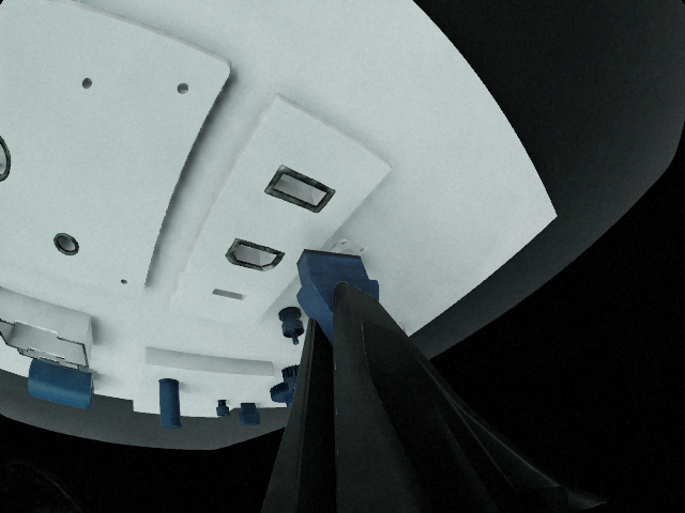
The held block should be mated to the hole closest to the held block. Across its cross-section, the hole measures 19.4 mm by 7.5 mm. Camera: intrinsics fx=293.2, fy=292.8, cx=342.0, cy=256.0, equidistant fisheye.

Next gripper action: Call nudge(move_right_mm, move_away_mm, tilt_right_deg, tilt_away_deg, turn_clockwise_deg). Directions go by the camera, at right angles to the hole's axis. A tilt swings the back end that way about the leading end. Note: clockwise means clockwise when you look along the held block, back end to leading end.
nudge(-2.2, -3.4, 1, -2, 12)

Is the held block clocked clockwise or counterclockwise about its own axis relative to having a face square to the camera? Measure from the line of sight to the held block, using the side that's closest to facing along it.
Clockwise

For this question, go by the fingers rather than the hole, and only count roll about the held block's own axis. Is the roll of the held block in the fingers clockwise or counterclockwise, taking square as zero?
Counterclockwise

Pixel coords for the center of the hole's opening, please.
x=301, y=191

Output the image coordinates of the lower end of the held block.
x=329, y=259

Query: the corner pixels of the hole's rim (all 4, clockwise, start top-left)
x=283, y=173, x=328, y=193, x=316, y=208, x=272, y=189

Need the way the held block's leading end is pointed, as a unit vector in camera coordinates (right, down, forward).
[-0.26, -0.76, 0.60]

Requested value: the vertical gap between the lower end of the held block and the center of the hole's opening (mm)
30.5 mm

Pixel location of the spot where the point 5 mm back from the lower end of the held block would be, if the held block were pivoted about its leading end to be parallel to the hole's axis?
x=333, y=272

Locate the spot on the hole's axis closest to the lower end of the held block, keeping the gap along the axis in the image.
x=319, y=254

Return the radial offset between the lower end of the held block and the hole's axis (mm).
4.0 mm
